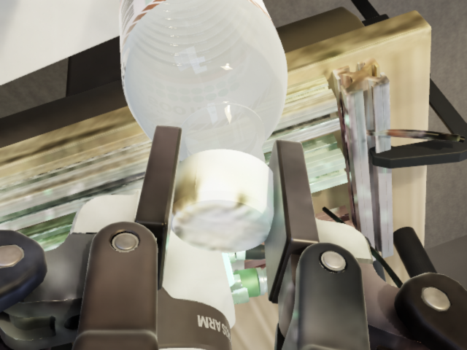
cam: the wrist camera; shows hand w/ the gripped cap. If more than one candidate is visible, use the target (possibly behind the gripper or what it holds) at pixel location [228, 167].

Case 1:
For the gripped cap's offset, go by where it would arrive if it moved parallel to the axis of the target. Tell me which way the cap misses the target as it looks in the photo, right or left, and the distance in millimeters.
Left, 2.2 millimeters
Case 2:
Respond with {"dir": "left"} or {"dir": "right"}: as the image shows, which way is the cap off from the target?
{"dir": "left"}
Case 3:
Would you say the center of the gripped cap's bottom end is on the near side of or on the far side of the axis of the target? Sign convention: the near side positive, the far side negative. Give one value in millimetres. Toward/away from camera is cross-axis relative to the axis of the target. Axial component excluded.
16.2
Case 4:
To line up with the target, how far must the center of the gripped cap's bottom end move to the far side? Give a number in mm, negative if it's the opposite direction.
16.2
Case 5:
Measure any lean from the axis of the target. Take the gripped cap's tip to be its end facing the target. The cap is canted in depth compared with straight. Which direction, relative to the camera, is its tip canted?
Toward the camera
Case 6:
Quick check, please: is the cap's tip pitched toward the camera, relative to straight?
Yes
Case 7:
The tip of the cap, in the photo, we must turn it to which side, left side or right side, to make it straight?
left
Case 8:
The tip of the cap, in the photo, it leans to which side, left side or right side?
right
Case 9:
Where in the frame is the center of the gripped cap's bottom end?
(224, 183)
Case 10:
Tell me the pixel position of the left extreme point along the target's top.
(191, 176)
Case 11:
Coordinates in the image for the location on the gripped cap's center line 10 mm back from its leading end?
(222, 214)
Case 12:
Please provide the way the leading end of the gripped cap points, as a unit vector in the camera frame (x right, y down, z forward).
[0.04, -0.78, 0.62]
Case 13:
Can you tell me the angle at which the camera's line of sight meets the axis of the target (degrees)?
46
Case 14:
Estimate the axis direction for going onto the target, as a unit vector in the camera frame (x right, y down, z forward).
[-0.18, -0.71, 0.68]
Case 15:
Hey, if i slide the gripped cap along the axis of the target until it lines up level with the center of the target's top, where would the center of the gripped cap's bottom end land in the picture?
(212, 132)
